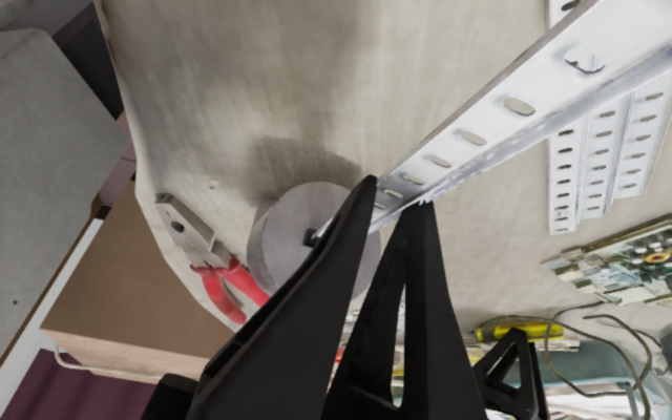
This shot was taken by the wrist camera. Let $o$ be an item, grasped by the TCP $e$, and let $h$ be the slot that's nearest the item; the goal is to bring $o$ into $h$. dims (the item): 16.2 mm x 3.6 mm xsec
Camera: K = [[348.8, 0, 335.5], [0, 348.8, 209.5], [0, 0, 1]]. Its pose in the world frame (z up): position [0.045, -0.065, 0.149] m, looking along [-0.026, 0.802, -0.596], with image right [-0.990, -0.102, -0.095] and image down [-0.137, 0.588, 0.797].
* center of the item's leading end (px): x=326, y=242
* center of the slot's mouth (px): x=325, y=242
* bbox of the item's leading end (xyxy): [310, 233, 340, 250]
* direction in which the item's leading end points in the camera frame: [-0.30, 0.27, 0.91]
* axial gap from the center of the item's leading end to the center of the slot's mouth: 1 mm
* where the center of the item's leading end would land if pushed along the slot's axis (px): x=325, y=242
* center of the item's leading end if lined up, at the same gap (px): x=325, y=242
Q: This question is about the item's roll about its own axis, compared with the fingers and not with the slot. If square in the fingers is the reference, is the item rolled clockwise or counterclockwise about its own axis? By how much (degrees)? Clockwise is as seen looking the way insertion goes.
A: 3° counterclockwise
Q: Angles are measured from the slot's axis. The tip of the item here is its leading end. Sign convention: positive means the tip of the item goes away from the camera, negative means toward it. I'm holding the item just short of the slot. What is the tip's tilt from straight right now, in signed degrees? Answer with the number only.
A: 2
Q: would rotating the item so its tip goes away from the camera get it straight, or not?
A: no
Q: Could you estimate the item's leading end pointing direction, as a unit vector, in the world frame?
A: [0.24, 0.93, -0.30]
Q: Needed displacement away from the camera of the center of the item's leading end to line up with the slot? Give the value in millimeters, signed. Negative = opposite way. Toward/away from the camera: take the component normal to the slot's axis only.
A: 0
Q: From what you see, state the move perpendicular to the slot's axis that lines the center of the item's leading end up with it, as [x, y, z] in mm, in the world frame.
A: [0.1, 0.1, 0.2]
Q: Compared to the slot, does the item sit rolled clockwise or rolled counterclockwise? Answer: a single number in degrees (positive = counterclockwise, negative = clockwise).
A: -4
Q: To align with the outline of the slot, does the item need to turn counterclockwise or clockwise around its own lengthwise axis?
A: counterclockwise
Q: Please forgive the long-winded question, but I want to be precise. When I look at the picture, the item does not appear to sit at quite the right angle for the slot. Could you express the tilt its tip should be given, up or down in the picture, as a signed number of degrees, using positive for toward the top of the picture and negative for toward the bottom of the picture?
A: +5°
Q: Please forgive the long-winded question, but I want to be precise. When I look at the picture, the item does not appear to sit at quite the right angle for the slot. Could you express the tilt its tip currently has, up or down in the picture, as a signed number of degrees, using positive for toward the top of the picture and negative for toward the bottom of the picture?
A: -5°
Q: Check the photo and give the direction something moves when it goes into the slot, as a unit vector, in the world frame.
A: [0.31, 0.88, -0.35]
